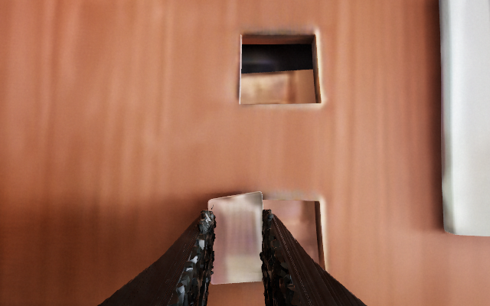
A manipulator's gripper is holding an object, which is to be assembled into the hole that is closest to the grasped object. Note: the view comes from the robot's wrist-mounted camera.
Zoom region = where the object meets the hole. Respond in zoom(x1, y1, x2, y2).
zoom(100, 26, 380, 306)
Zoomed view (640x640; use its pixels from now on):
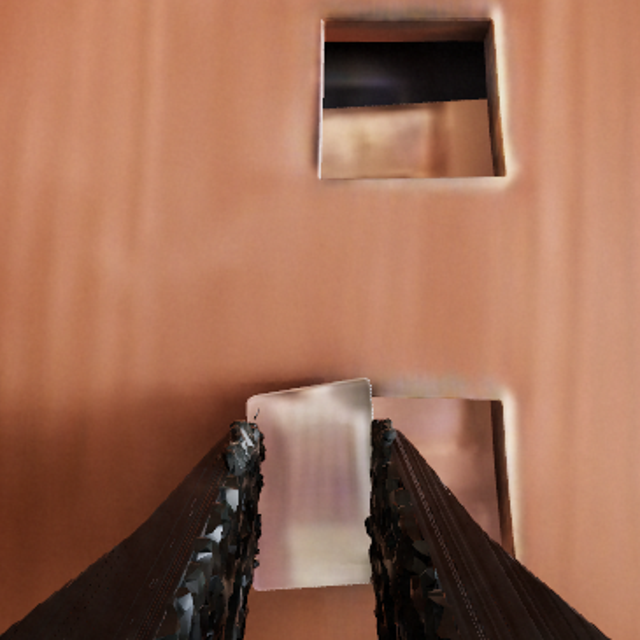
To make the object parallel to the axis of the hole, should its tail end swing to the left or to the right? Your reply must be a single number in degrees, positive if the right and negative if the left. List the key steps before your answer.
Leading end at [313, 477]
10 mm back along its center line: [312, 491]
If it were straight, that would be at [310, 492]
The difference has a component of 1.4 px to the right
At about 6.23 px/mm, that's 1.4 / 6.23 = 0.2 mm
Its tail end leans asin(0.2 / 10) = 1° that way, so its leading end points to the left
Answer: -1
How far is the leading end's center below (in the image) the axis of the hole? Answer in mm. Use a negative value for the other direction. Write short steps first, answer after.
Leading end at [313, 477], hole at [410, 480]
Gap along the axis ≈ 3.2 mm
Pushed straight in, it lands at [314, 473]
Its miss has a component of 7.0 px toward the top of the picture
Scale that way ≈ 5.58 px/mm
Offset = 7.0 / 5.58 = 1.3 mm
Answer: -1.3
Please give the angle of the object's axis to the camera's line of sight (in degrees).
12
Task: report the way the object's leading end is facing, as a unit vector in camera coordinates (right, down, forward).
[-0.01, 0.09, 1.00]
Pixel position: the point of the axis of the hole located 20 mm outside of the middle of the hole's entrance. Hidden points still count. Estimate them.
[426, 513]
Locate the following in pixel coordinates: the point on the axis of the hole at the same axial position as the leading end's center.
[412, 484]
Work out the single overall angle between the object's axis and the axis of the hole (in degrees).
2
